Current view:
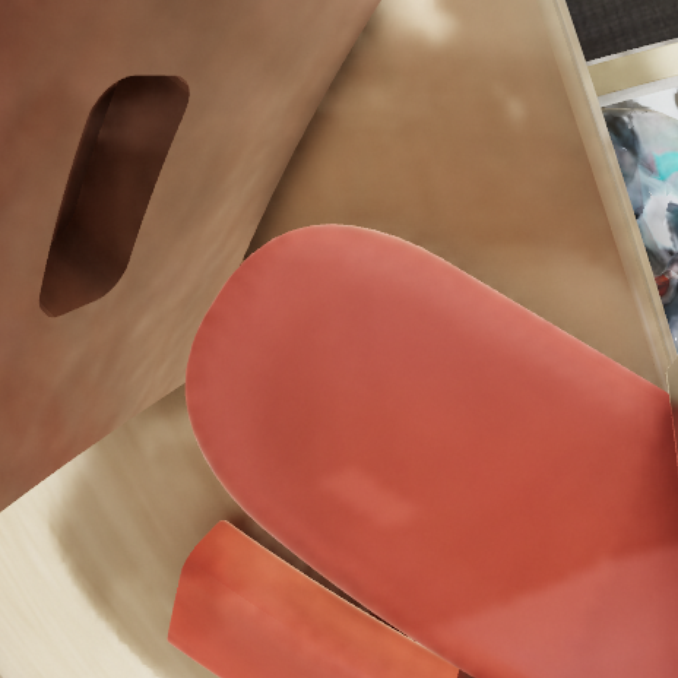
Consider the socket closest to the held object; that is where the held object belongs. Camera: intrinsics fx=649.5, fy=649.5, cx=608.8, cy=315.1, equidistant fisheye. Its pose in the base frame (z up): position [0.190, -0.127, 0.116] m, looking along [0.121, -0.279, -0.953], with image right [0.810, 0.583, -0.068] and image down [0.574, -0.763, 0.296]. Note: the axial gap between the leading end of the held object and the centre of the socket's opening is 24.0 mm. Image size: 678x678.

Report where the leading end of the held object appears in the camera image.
(233, 304)

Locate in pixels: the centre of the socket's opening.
(109, 200)

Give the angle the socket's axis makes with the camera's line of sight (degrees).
55

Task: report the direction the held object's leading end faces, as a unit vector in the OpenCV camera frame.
[-0.82, -0.56, -0.13]

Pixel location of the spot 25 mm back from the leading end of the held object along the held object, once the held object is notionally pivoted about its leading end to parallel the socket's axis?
(406, 434)

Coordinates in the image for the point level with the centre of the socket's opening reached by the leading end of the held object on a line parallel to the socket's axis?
(106, 193)

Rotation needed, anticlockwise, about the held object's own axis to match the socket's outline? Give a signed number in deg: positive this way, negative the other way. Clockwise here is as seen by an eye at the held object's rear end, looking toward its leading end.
+26

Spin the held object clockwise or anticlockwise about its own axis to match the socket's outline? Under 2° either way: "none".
anticlockwise

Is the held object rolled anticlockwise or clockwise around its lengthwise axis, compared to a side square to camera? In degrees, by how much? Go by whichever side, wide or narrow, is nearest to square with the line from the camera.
8° anticlockwise

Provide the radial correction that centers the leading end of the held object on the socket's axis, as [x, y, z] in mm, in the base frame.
[0.0, -1.2, -1.1]

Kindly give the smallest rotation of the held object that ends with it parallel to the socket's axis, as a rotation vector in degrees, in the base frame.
[0, -1, -1]

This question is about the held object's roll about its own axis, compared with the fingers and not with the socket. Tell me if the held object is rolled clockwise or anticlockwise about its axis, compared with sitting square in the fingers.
clockwise

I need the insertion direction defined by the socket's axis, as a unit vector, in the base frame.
[-1.00, 0.00, 0.00]

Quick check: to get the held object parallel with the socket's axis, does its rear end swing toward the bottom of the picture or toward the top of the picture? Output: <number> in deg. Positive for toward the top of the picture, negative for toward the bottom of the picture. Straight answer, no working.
-1

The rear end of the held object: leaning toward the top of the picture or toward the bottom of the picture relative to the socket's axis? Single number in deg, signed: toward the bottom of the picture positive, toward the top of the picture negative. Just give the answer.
-1

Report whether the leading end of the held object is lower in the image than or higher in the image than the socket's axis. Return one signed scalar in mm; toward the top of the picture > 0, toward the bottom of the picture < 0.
+0.4

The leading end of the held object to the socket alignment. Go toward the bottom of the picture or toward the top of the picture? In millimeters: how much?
0.4 mm down

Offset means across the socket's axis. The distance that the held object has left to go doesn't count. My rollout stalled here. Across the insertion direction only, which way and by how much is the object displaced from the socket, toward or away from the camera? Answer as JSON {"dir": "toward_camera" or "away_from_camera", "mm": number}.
{"dir": "toward_camera", "mm": 1.6}
